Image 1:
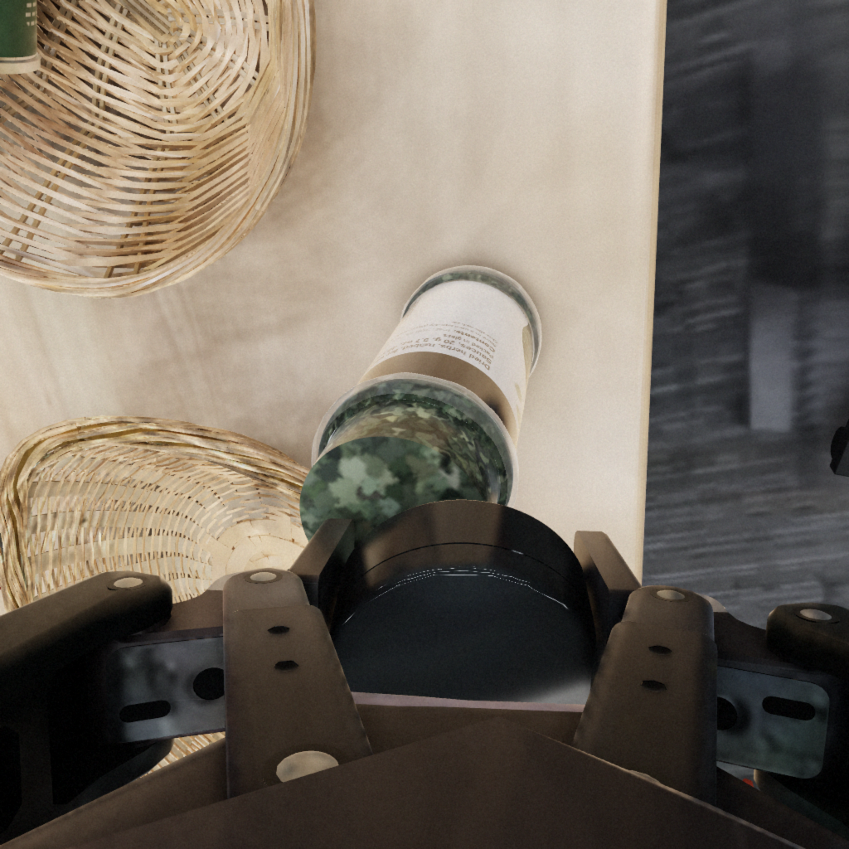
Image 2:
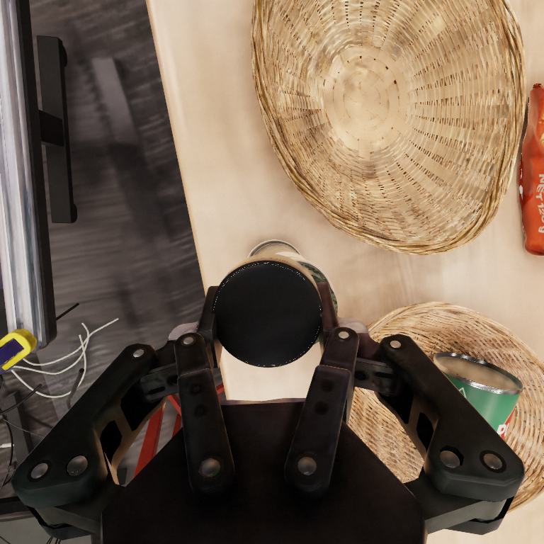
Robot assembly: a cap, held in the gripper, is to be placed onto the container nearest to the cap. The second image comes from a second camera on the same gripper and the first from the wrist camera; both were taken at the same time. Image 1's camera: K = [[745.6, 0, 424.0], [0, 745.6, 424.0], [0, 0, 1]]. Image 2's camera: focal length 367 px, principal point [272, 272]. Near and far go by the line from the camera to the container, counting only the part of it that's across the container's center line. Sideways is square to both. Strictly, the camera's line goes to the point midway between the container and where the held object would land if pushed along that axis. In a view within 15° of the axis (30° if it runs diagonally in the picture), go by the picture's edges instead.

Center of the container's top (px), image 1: [392, 523]
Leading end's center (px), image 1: [462, 603]
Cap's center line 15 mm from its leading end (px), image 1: [462, 658]
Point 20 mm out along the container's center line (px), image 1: [367, 582]
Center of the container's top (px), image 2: [299, 311]
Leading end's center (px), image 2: [268, 303]
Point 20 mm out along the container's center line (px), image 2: [307, 324]
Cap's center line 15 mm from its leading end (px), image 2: [267, 313]
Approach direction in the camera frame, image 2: [-0.11, -0.20, 0.97]
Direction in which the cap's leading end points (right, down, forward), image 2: [0.05, -0.20, 0.98]
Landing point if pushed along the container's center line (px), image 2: [266, 297]
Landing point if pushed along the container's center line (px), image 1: [470, 568]

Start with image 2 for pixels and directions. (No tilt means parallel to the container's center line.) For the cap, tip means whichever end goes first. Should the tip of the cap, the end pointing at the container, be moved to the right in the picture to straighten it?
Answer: No

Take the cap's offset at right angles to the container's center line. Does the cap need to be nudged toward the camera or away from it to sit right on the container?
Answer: Away from it

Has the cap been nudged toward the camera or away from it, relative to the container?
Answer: Toward it

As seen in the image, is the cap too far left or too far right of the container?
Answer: Too far left

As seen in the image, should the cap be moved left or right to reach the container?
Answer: Right

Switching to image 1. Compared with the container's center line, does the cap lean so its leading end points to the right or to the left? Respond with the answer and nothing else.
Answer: Left

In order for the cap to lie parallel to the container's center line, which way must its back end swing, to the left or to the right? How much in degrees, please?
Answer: Left, 9 degrees
